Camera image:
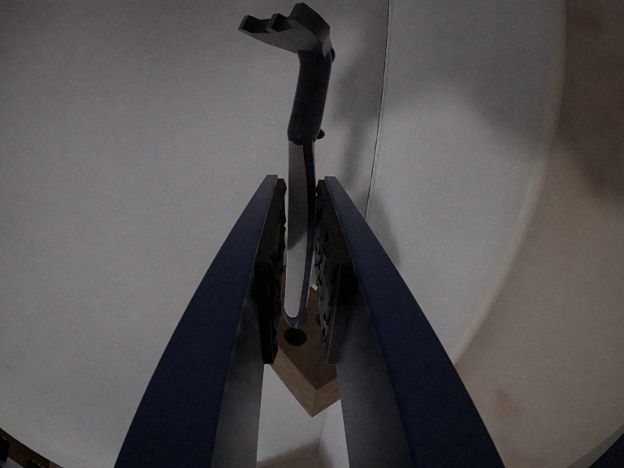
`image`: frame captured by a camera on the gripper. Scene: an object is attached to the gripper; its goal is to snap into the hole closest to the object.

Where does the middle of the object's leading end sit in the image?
(295, 321)

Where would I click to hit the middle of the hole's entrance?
(295, 336)

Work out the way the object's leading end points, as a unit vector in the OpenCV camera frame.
[-0.06, 0.79, 0.60]

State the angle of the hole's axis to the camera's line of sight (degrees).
39 deg

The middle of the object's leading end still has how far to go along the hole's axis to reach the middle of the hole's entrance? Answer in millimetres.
10.7 mm

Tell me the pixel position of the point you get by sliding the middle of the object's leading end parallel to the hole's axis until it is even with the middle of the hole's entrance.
(295, 336)

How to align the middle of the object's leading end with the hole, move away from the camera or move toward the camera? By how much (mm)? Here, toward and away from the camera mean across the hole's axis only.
0.0 mm

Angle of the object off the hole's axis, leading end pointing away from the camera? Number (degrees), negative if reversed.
+8

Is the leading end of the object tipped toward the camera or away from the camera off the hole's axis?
away
